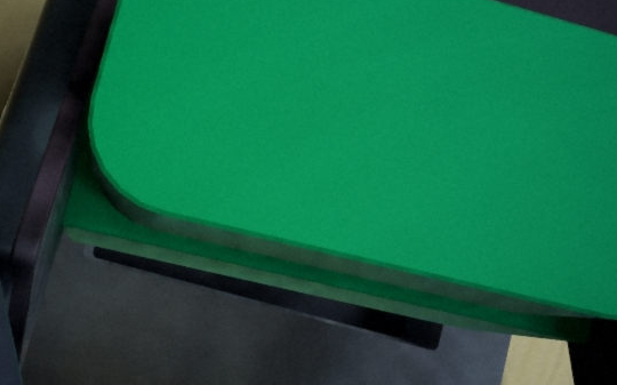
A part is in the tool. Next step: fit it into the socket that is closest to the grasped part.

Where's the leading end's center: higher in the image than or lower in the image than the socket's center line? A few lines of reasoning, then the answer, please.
Leading end at (299, 186), socket at (288, 214)
Gap along the axis ≈ 24.2 mm
Pushed straight in, it lands at (279, 195)
Its miss has a component of 18.7 px toward the top of the picture
Scale that way ≈ 5.61 px/mm
Offset = 18.7 / 5.61 = 3.3 mm
So: higher
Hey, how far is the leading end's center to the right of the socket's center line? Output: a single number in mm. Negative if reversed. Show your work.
Leading end at (299, 186), socket at (288, 214)
Gap along the axis ≈ 24.2 mm
Pushed straight in, it lands at (279, 195)
Its miss has a component of 9.5 px left
Scale that way ≈ 5.55 px/mm
Offset = 9.5 / 5.55 = 1.7 mm
So: -1.7
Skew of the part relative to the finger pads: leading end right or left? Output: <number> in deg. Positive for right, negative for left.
0
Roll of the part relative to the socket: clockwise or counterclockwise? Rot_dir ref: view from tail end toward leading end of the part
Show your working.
Across its leading end, its midline runs from (277, 287) to (320, 90)
Matched to the socket, that would run from (273, 286) to (324, 91)
So it's rolled about 2° counterclockwise
So: counterclockwise
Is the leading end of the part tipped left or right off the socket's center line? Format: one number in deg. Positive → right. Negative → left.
-3
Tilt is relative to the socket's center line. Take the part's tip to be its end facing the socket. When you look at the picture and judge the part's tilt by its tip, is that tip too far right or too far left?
The tip is too far left.
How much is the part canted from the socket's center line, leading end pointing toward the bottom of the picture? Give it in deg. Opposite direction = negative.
+2
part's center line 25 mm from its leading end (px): (337, 166)
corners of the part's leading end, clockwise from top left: (122, 38), (503, 139), (471, 330), (67, 240)
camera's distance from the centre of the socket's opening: 16.8 cm
